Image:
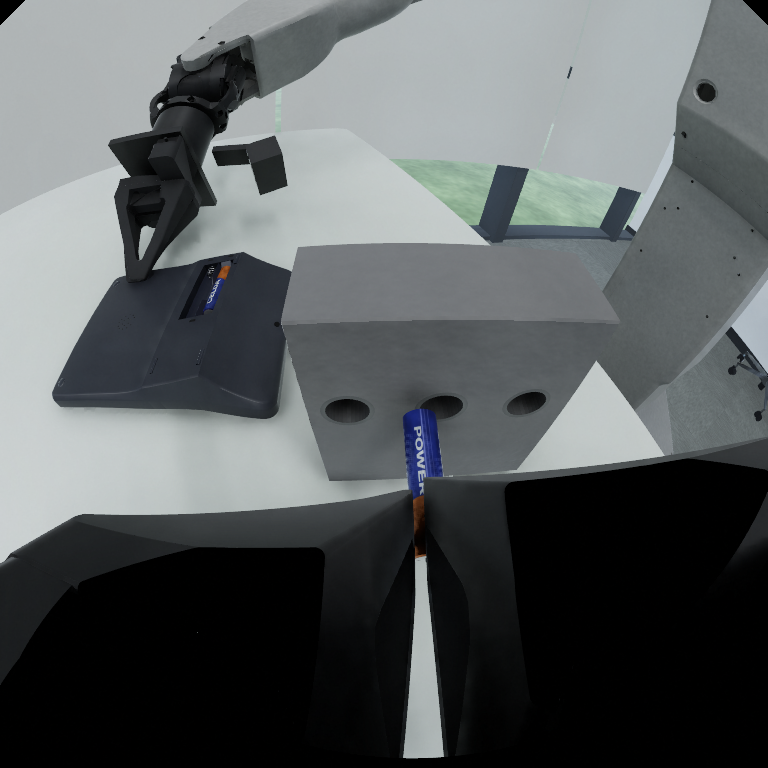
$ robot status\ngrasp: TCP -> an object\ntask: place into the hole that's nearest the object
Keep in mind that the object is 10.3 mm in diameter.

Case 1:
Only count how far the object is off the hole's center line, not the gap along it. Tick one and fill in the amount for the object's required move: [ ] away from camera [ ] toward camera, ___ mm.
Away from camera, 8 mm
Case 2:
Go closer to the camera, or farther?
Farther.
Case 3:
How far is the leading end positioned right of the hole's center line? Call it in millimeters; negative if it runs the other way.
-7
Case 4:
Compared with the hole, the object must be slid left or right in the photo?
Right
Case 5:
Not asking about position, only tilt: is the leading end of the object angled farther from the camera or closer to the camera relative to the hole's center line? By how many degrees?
Farther, 1°
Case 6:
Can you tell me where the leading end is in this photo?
(419, 415)
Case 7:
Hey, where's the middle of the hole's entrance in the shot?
(441, 408)
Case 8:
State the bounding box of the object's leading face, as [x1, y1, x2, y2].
[402, 406, 435, 424]
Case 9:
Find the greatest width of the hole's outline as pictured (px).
44 px
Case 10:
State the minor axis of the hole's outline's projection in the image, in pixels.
23 px
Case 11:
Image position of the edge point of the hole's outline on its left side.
(419, 411)
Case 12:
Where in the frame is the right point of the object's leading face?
(435, 413)
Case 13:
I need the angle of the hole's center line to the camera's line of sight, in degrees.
58°
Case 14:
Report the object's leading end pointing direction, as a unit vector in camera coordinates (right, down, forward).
[-0.04, -0.80, 0.60]
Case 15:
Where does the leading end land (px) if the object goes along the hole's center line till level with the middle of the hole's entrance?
(417, 398)
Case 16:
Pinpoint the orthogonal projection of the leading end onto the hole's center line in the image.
(443, 424)
